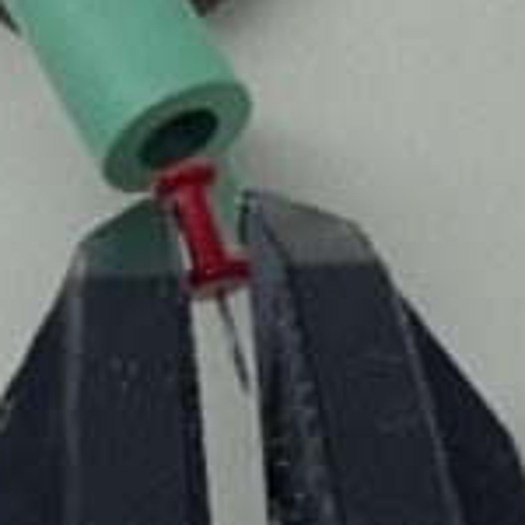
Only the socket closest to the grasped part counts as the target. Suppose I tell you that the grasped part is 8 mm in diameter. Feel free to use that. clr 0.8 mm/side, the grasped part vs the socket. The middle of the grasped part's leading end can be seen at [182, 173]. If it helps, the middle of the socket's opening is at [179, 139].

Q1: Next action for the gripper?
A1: Swing the grasped part's rear end 13.0 degrees to the right and 2.6 degrees toward the viewer, pivoting on its leading end. Move the grasped part 1.5 mm to the right and 2.0 mm away from the viewer. Then guide it straight in.
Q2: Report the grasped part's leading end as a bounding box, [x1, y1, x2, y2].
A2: [149, 156, 216, 189]
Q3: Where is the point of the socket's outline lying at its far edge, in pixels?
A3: [190, 158]
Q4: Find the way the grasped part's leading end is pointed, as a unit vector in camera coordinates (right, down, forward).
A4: [-0.24, -0.90, 0.36]
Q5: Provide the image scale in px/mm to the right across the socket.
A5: 9.6
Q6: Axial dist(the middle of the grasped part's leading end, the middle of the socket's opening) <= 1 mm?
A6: no
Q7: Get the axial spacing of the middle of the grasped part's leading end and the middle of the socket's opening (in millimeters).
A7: 4.7 mm
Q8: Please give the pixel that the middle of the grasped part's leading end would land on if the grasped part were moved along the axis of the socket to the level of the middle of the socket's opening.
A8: [161, 139]
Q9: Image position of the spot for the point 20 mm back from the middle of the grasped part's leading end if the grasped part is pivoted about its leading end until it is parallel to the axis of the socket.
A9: [281, 337]
